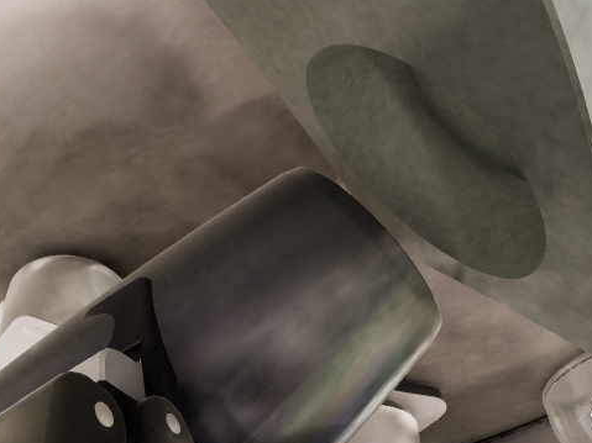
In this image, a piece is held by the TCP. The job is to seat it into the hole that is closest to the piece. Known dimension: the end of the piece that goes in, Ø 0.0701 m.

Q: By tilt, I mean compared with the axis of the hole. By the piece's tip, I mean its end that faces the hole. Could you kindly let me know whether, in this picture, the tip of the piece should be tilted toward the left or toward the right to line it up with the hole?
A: The tip should be tilted toward the left.
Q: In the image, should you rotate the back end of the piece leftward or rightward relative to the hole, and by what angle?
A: Rightward, 4.2°
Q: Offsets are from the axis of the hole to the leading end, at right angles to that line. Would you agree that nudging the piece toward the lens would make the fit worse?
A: No
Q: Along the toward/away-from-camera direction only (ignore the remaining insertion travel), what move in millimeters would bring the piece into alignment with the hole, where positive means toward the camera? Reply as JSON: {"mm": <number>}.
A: {"mm": 22.4}
